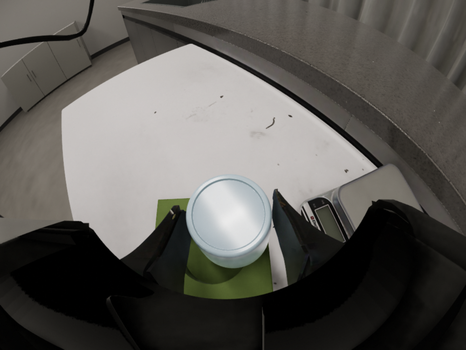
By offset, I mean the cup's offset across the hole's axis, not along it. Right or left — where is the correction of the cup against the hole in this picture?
Left

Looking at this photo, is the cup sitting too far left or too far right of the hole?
It's sitting too far right.

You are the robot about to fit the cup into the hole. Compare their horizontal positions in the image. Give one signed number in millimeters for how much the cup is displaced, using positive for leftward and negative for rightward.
-23.6 mm

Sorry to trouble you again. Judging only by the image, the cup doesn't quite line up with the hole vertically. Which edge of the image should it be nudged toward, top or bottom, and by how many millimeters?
Bottom, 13.7 mm

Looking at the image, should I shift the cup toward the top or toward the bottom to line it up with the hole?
Shift it toward the bottom of the image.

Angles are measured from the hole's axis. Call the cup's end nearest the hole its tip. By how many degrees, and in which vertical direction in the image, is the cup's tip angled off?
7° up

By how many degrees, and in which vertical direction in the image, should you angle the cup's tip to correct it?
7° down

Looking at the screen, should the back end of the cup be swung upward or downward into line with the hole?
upward
